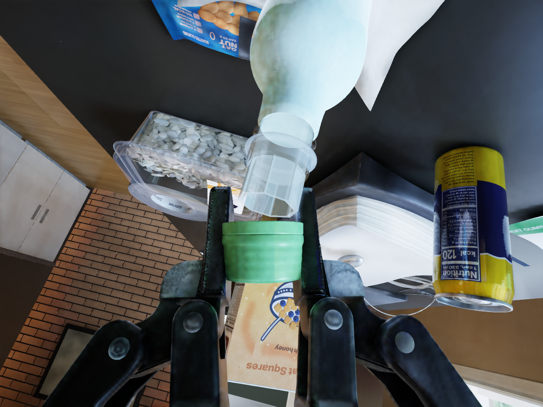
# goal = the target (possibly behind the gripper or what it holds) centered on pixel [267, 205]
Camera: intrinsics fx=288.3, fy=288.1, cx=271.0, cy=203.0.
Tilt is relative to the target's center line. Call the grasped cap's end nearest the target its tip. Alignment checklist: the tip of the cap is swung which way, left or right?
left

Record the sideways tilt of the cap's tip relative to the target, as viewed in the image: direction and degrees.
Left, 15°

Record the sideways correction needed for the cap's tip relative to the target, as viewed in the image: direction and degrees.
Right, 15°

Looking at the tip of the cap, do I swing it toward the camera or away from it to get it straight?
Away

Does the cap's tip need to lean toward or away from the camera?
It needs to lean away from the camera.
